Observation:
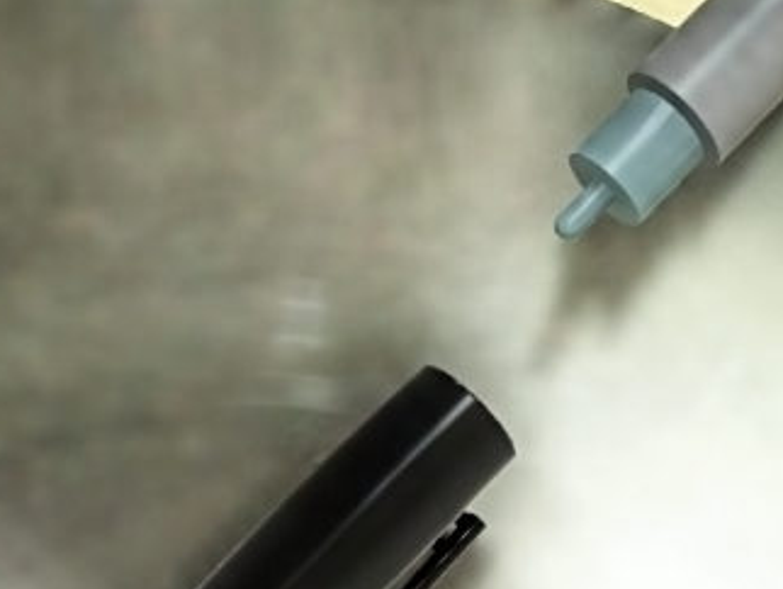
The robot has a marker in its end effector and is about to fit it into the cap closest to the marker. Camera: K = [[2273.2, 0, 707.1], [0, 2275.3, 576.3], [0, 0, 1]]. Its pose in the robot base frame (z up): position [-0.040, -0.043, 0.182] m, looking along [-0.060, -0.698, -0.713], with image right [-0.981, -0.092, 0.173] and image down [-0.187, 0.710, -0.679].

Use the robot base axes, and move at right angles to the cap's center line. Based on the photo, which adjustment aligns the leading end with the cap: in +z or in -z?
-z
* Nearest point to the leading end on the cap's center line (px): (604, 278)

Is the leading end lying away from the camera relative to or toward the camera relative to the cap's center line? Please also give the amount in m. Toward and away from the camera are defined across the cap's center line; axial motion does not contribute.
Away, 0.001 m
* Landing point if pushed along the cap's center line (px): (425, 367)
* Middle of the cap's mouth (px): (471, 410)
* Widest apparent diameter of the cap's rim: 113 px
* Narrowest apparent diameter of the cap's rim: 23 px
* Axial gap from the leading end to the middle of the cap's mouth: 0.019 m

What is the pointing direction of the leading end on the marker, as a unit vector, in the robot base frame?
[0.53, 0.72, -0.45]

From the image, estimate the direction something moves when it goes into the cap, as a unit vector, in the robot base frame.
[0.54, 0.72, -0.44]
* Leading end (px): (558, 236)

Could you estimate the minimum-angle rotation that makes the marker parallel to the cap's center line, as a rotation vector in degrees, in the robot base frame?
[0, -1, -1]
